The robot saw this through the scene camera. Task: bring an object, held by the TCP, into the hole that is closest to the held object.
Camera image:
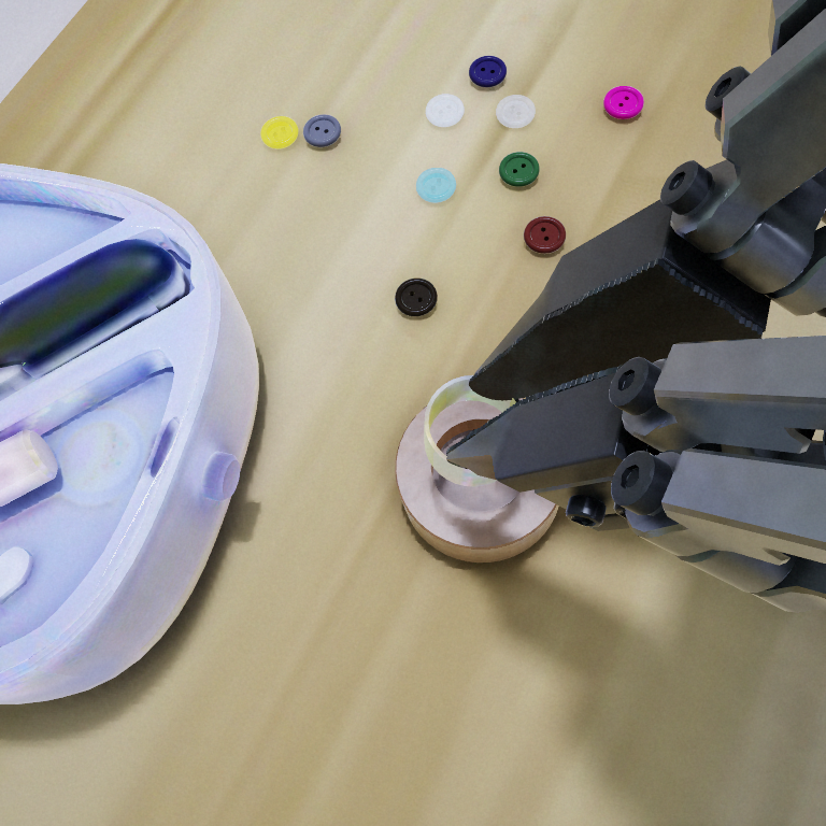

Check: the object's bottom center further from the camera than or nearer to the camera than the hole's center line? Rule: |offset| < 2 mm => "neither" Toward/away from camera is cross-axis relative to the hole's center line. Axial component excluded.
neither
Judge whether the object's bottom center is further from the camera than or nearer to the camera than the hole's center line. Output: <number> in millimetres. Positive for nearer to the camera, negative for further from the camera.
1
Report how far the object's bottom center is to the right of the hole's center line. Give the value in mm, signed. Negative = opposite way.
-1
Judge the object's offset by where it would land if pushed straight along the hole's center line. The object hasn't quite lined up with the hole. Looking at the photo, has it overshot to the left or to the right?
It has overshot to the left.
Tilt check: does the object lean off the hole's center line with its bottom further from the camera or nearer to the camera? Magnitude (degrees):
0°
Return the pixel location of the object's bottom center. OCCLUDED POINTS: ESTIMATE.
[472, 440]
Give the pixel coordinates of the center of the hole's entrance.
[479, 464]
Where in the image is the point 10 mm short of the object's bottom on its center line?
[474, 423]
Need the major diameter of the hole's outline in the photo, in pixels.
98 px
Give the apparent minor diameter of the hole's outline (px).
92 px
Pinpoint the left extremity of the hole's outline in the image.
[430, 467]
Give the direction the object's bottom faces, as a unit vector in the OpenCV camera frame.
[0.01, 0.38, 0.93]
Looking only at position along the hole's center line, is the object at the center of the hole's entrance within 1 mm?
No
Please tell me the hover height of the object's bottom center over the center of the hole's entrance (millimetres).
19 mm
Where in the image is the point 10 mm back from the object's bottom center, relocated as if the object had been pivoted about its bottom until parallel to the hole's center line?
[470, 422]
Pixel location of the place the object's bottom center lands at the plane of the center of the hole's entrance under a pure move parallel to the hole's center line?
[474, 469]
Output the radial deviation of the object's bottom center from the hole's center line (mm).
2 mm
